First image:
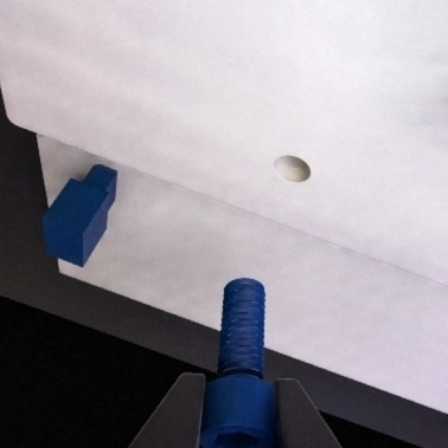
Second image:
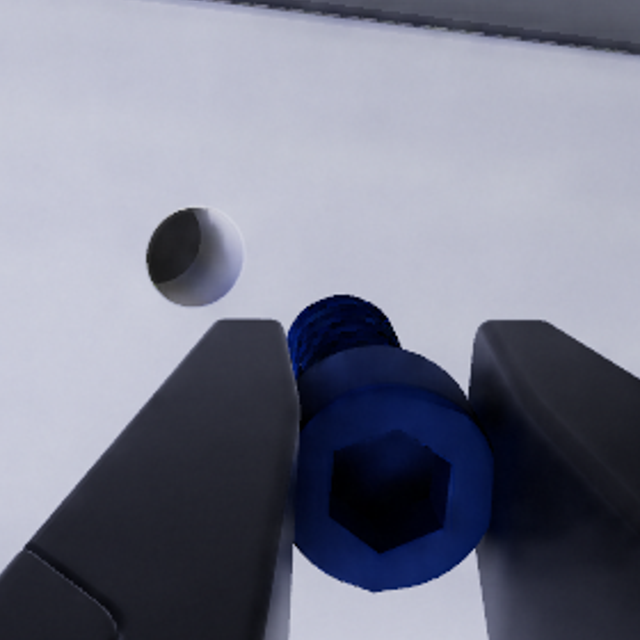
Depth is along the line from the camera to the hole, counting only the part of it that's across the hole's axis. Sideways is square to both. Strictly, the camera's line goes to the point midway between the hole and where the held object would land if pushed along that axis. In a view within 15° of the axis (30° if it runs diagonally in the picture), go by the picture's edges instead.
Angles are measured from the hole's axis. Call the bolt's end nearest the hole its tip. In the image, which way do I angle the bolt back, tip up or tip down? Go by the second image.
Tip down
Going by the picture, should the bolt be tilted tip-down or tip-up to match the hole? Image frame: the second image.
tip-down
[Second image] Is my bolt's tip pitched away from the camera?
Yes.
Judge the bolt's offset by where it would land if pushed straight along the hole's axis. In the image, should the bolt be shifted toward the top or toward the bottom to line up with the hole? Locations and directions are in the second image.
Toward the top
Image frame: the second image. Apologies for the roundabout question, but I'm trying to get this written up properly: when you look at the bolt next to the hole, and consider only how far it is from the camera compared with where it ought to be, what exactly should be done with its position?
Move it closer to the camera
